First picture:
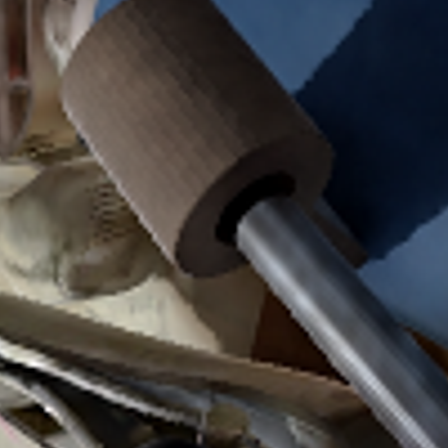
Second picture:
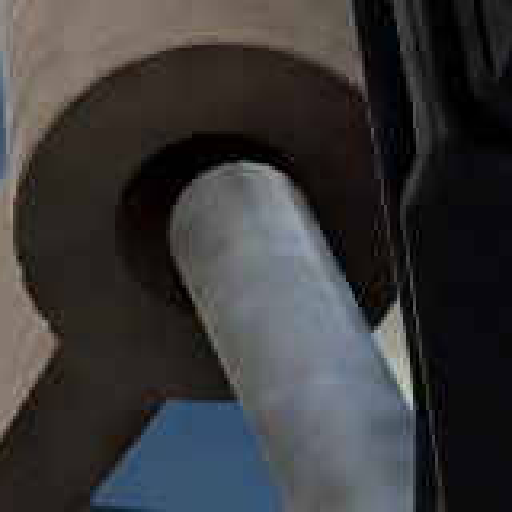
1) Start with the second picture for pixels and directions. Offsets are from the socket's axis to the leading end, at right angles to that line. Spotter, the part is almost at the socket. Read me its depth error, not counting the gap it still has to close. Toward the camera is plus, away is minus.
+1.9 mm

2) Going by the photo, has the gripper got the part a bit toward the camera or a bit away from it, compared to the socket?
A bit toward the camera, 1.9 mm.

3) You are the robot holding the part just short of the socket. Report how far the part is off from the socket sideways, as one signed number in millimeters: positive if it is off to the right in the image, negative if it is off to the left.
+2.0 mm

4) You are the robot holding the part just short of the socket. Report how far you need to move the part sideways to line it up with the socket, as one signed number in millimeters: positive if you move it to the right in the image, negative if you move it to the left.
-2.0 mm

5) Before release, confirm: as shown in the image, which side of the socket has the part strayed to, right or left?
Right

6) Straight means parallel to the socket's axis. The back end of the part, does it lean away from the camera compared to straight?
No

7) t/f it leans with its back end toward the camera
true

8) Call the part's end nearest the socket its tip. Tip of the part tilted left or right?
Left

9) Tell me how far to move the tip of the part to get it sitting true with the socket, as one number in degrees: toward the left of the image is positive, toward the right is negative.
-7.1°
